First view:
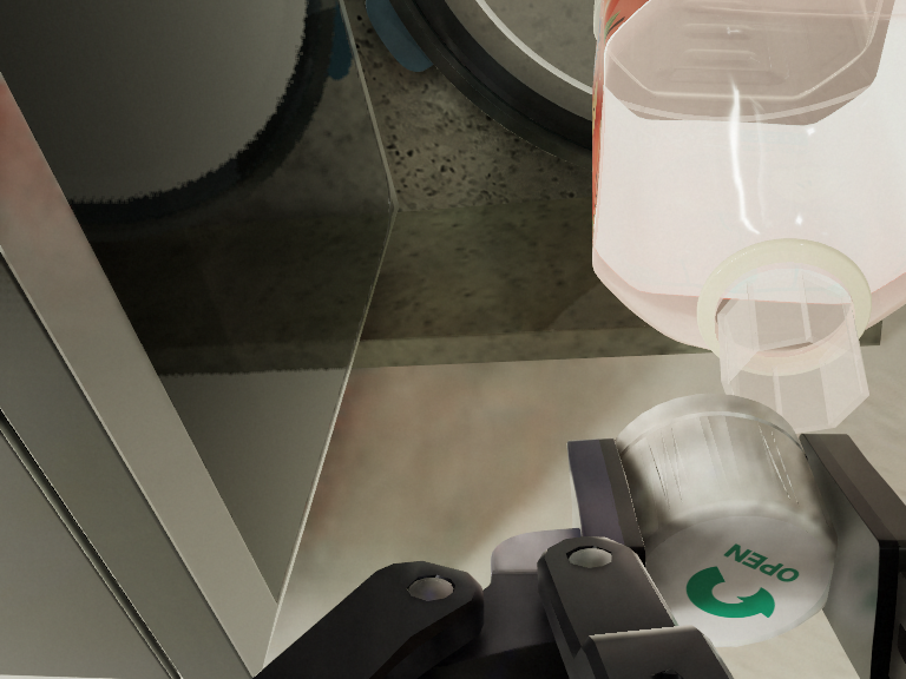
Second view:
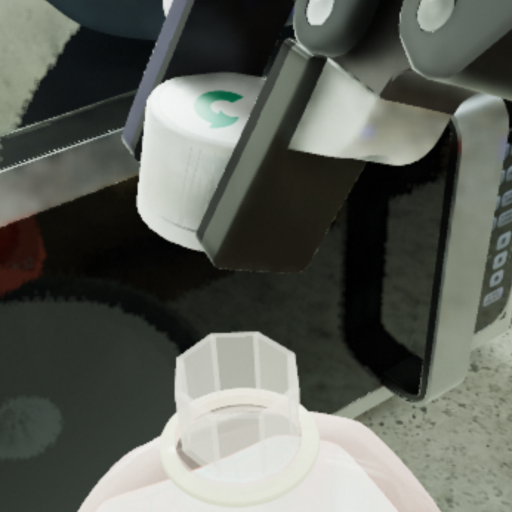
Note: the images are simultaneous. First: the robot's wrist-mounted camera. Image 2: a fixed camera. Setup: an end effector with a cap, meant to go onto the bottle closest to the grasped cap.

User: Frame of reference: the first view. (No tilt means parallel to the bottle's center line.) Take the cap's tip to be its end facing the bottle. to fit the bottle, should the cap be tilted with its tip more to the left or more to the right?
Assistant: right
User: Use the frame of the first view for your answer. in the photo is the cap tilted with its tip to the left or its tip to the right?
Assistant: left
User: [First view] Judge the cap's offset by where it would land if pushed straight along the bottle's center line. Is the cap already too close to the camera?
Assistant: Yes
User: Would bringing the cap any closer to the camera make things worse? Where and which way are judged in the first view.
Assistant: Yes
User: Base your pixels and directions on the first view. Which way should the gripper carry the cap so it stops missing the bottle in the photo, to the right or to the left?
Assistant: It should carry it to the right.
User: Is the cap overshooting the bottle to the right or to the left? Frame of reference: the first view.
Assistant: left
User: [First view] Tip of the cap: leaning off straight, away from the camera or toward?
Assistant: Away
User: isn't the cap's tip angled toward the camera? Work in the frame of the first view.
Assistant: no
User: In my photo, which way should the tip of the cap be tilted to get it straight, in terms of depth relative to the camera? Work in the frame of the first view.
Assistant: Toward the camera
